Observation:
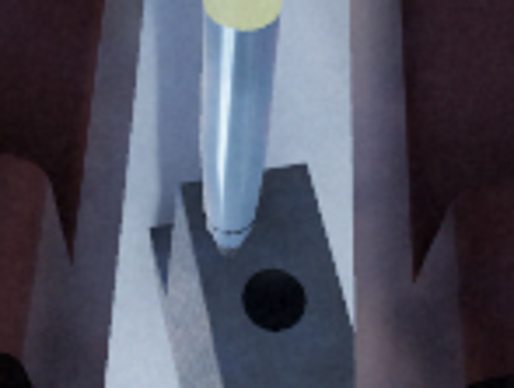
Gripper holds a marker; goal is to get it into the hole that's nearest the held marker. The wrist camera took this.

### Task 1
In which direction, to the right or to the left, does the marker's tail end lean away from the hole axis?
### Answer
left
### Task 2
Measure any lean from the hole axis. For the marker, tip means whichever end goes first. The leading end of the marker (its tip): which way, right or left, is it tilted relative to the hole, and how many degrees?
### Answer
Right, 5.7°
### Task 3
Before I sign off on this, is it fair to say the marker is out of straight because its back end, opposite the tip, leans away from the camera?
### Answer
Yes
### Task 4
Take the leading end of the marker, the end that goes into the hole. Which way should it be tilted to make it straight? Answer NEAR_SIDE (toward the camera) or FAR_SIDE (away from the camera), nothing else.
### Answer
FAR_SIDE
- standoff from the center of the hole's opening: 10.7 mm
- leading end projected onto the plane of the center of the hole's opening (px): (222, 276)
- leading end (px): (228, 250)
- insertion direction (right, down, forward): [-0.09, 0.52, 0.85]
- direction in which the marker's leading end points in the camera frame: [-0.04, 0.68, 0.74]
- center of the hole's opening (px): (274, 299)
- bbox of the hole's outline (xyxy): [241, 268, 306, 332]
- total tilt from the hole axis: 11.3°
